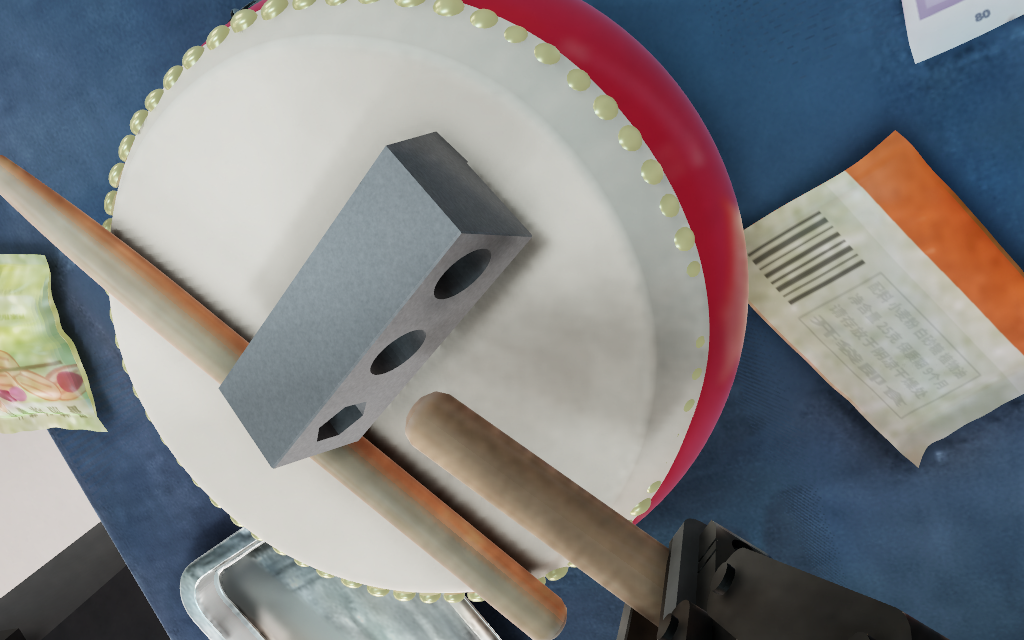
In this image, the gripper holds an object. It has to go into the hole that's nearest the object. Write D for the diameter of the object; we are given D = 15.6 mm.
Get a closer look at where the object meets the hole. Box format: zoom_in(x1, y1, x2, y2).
zoom_in(220, 230, 590, 600)
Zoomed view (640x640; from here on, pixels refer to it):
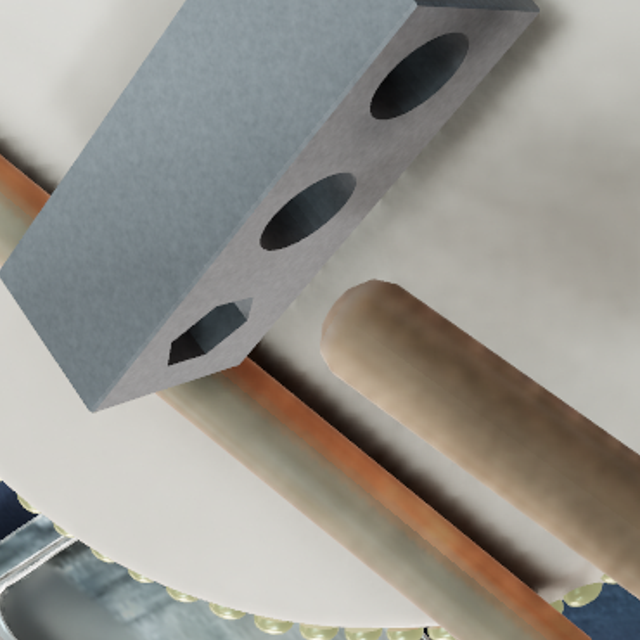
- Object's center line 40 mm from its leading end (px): x=566, y=473
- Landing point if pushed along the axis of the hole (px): x=277, y=228
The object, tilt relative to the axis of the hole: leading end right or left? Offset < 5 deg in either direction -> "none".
Left
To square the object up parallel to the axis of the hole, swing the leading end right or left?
Right
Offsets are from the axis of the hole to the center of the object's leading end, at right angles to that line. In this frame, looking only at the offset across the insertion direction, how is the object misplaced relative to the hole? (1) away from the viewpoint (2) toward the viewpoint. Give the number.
2
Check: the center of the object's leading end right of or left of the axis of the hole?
Left
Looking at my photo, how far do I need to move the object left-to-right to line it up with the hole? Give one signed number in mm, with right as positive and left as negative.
+5.2 mm
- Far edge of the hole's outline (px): x=320, y=227
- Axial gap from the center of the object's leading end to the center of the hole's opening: 15.7 mm
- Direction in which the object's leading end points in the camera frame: [-0.81, -0.53, 0.23]
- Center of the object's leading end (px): x=339, y=309
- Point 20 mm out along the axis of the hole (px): x=387, y=313
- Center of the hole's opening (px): x=309, y=212
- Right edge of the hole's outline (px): x=355, y=176
